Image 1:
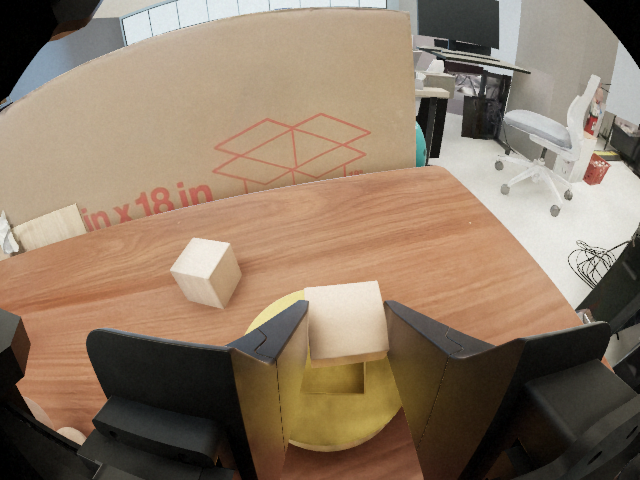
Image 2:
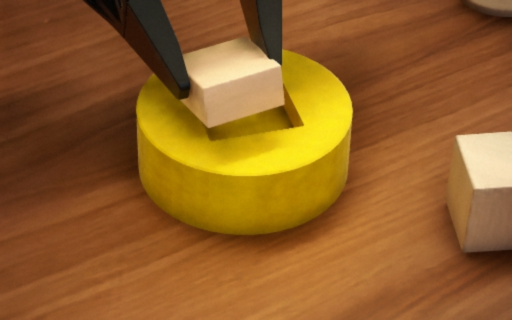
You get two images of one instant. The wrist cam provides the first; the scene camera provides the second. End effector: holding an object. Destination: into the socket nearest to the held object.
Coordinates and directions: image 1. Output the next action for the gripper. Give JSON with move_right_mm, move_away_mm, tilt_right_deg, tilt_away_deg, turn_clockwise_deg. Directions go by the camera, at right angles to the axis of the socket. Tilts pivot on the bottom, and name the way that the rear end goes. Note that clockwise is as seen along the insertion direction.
{"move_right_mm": -7.9, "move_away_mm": -7.1, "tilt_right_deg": -3, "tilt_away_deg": 11, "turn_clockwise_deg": 9}
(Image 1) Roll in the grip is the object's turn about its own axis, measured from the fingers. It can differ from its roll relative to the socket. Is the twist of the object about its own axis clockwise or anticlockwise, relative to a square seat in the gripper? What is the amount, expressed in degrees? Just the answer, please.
7° anticlockwise
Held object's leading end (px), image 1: (343, 331)
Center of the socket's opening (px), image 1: (324, 356)
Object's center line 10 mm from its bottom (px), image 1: (345, 323)
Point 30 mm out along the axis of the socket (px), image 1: (321, 320)
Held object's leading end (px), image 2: (229, 100)
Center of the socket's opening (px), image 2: (244, 105)
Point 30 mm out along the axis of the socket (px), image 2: (245, 35)
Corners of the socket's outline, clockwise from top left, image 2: (186, 85), (277, 71), (304, 125), (210, 141)
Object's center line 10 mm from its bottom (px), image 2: (226, 75)
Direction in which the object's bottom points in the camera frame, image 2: [0.10, 0.86, 0.50]
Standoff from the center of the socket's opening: 8.9 mm
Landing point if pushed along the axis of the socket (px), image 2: (229, 121)
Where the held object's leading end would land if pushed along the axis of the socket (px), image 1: (343, 341)
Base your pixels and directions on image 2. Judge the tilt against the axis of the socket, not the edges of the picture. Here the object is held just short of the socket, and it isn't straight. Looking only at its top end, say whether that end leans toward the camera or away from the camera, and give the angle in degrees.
Away from the camera, 9°
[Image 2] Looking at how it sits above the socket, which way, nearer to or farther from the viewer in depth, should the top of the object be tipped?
Toward the viewer
